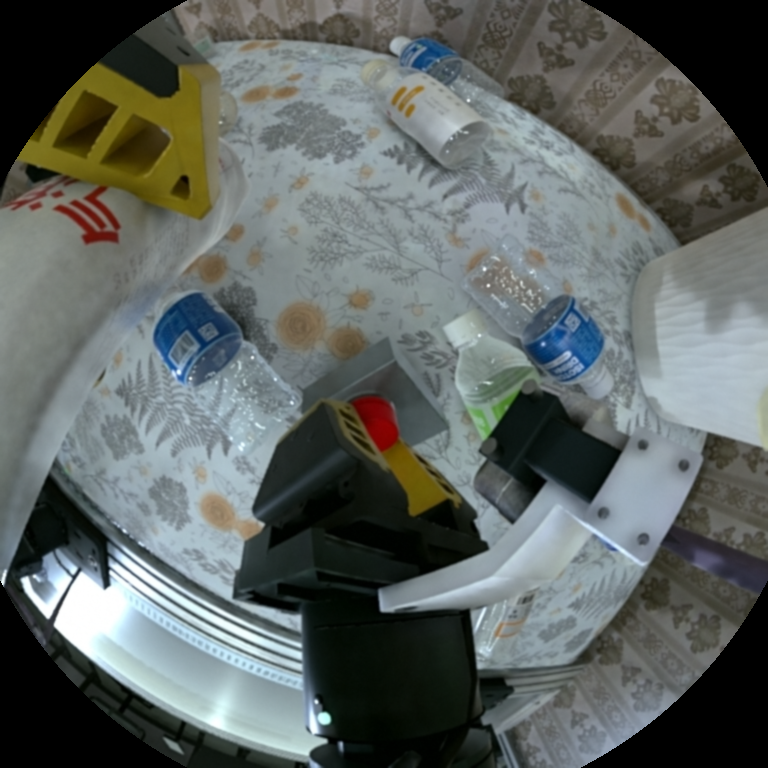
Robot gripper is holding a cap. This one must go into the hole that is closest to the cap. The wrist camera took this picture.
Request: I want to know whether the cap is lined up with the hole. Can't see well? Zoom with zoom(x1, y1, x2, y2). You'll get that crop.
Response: zoom(310, 330, 420, 440)
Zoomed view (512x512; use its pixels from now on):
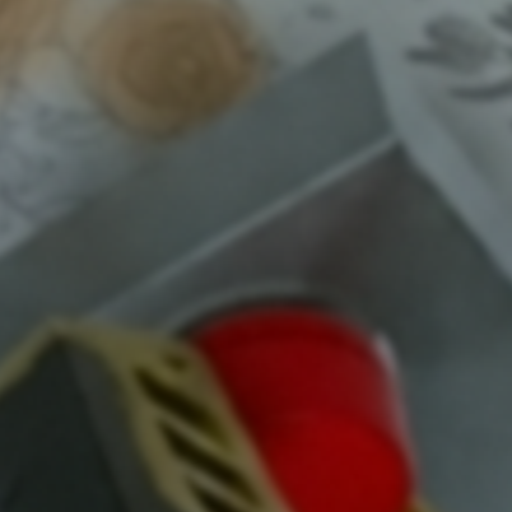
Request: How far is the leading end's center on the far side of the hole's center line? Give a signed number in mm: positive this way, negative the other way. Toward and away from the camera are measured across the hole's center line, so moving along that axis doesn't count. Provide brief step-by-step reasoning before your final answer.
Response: Leading end at (272, 402), hole at (269, 385)
Gap along the axis ≈ 8.5 mm
Pushed straight in, it lands at (265, 352)
Its miss has a component of 33.4 px nearer to the camera
Scale that way ≈ 5.38 px/mm
Offset = 33.4 / 5.38 = 6.2 mm
=> -6.2
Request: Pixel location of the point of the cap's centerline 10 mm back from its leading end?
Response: (281, 462)
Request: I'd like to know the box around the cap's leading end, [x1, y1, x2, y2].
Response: [149, 309, 393, 484]
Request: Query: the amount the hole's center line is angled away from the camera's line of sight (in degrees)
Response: 48°
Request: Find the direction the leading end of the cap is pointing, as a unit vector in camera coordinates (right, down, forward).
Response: [-0.14, -0.62, 0.77]
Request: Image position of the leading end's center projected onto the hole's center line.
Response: (277, 435)
